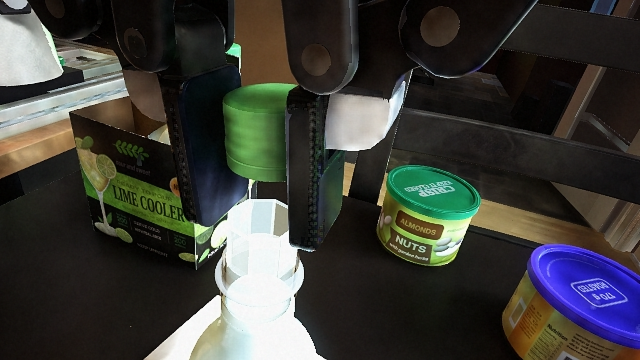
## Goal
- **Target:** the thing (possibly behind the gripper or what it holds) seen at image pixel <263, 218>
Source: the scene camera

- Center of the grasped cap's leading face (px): [276, 158]
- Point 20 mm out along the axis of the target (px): [268, 153]
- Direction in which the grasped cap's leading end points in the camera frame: [-0.03, 0.88, 0.48]
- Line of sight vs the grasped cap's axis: 65°
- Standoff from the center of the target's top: 16 mm
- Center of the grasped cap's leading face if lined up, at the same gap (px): [267, 167]
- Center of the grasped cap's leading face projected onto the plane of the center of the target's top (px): [273, 208]

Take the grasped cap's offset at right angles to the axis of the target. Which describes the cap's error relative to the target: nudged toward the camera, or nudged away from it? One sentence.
It's nudged away from the camera.

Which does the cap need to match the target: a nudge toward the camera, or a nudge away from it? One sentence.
It needs a nudge toward the camera.

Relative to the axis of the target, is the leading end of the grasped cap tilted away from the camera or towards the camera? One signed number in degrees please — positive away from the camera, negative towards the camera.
-1

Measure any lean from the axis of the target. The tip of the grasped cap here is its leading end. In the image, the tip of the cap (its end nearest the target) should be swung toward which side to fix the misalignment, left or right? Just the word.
left

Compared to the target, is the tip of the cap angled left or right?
Right.
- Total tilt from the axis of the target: 6°
